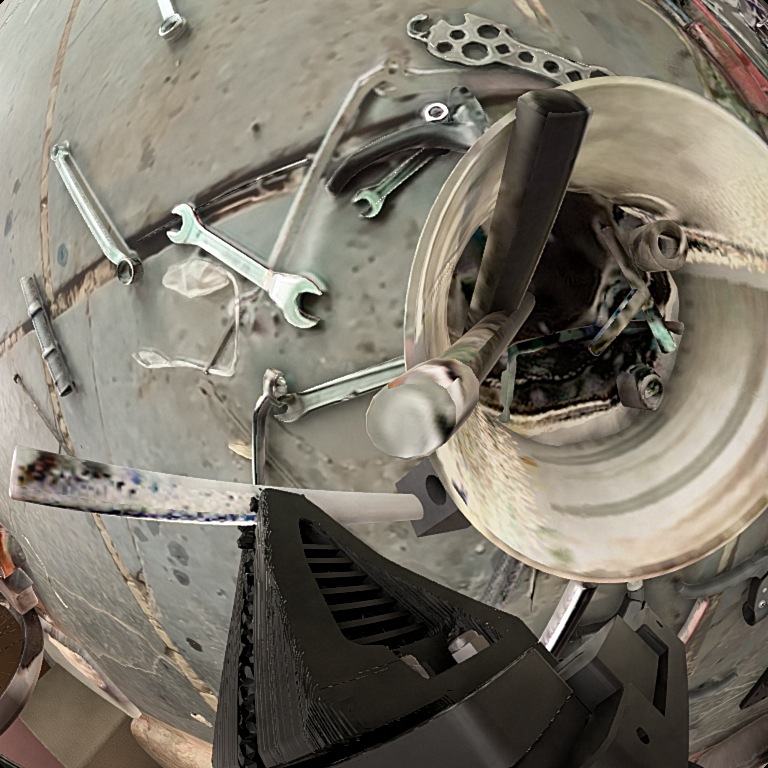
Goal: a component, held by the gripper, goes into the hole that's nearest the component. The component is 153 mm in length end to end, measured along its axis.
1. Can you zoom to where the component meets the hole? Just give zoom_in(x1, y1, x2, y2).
zoom_in(310, 420, 480, 590)
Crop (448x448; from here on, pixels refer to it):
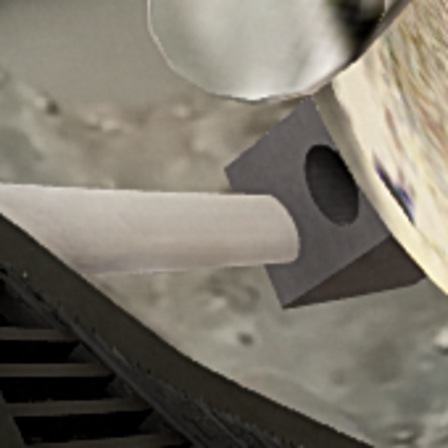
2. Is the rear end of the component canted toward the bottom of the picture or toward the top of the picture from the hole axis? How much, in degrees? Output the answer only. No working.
Up, 2 deg
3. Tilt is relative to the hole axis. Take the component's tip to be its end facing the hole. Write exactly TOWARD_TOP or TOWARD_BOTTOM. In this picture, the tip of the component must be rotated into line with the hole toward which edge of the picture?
TOWARD_TOP
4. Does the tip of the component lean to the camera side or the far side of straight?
It leans to the far side, by 10°.
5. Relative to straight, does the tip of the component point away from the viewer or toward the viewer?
away
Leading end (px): (280, 228)
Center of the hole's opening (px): (331, 184)
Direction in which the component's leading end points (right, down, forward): [0.60, 0.25, 0.76]
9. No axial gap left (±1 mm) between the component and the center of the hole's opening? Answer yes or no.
No
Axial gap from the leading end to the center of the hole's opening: 13.8 mm
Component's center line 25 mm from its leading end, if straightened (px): (172, 235)
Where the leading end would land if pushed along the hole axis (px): (330, 223)
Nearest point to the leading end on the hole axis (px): (281, 186)
